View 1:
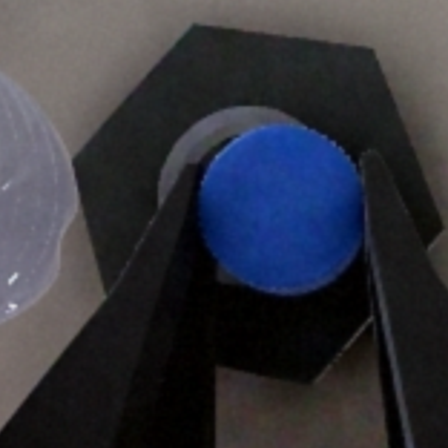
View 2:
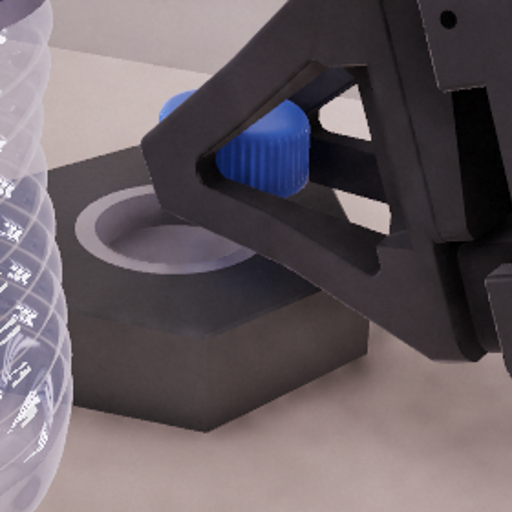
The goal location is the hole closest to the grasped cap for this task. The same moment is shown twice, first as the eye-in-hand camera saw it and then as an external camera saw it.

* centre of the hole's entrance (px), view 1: [244, 193]
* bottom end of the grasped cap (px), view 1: [286, 215]
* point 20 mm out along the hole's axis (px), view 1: [220, 174]
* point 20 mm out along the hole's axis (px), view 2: [172, 135]
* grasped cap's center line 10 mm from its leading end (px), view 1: [281, 206]
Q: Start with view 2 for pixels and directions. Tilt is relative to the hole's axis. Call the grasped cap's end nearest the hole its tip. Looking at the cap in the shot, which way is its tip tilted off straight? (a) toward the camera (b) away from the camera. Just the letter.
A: a
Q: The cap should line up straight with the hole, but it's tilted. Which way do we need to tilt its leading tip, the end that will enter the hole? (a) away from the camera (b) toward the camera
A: a
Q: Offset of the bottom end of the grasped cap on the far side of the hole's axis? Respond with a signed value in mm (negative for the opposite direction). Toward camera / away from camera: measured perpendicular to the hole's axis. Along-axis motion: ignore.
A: 3.9
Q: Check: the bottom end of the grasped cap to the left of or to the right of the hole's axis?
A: right
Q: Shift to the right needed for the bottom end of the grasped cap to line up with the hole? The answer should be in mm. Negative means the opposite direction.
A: -11.4
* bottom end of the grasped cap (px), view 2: [233, 172]
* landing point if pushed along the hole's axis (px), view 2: [233, 218]
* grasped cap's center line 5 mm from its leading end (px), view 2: [234, 149]
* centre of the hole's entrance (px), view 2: [175, 226]
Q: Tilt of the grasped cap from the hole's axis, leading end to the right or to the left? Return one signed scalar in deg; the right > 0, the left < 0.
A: -1.9
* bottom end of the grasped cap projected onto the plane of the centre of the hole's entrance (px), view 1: [294, 222]
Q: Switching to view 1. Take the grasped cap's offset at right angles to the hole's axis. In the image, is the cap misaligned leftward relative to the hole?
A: No
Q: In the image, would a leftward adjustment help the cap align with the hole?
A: Yes
